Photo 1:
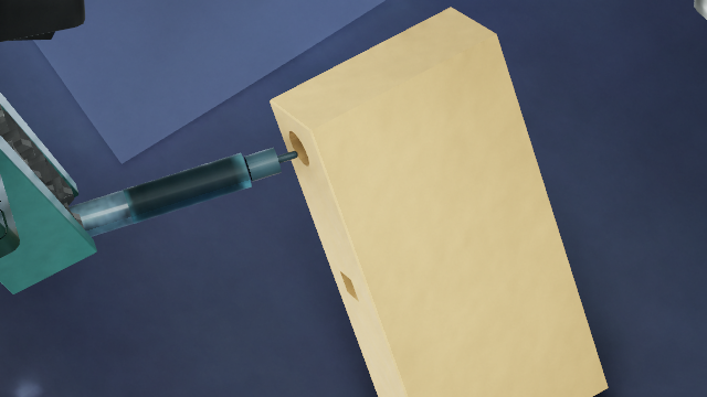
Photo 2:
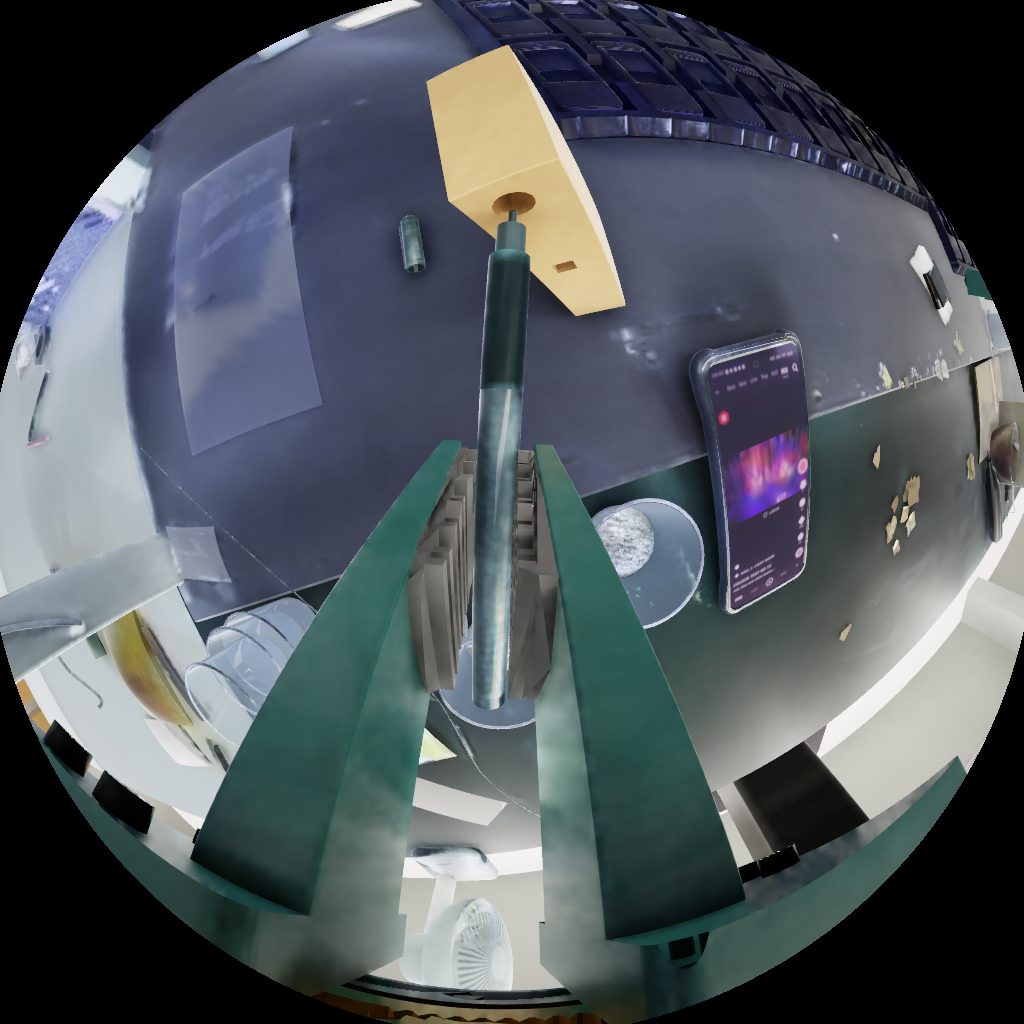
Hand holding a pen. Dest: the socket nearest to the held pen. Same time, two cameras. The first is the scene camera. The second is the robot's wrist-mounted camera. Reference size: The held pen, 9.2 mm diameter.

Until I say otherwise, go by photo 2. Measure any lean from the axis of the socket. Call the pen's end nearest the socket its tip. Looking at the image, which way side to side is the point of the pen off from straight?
Right
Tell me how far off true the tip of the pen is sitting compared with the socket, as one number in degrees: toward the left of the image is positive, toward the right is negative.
-14°
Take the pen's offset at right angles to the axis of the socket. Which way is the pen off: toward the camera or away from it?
Away from the camera, 1.9 mm.
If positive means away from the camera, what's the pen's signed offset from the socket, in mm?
+1.9 mm
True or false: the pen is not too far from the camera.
False
